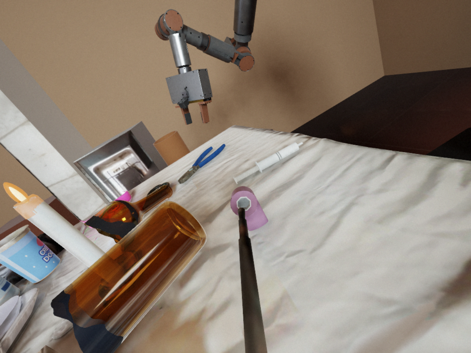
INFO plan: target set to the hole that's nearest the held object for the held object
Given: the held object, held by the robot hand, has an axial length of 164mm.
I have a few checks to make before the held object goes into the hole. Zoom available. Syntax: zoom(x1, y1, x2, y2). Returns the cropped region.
zoom(190, 170, 290, 270)
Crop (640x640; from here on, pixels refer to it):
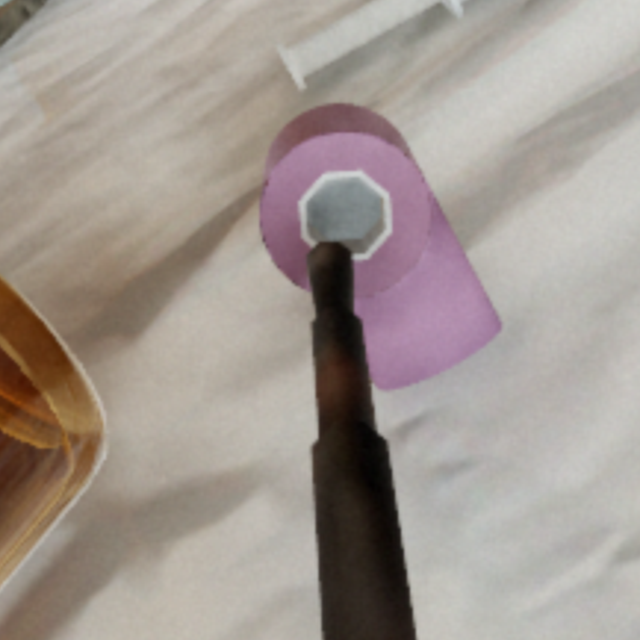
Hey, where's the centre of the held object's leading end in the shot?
(329, 258)
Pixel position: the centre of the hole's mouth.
(345, 216)
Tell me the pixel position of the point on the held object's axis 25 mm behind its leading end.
(339, 351)
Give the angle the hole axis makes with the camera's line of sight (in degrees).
12.6
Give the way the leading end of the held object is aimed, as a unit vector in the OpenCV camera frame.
[-0.02, -0.31, 0.95]
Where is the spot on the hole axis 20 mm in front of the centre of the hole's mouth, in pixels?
(350, 246)
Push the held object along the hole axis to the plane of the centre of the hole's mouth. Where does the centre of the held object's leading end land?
(325, 219)
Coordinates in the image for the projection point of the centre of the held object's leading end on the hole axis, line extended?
(352, 256)
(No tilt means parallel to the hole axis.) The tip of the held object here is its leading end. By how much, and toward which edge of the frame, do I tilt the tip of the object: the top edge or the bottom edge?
12.6° toward the bottom edge
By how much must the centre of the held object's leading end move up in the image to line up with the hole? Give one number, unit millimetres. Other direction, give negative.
0
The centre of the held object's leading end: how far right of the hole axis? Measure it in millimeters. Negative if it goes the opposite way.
-3
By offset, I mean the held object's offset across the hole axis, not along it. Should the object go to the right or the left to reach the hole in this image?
The right
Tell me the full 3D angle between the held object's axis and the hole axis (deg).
12.7
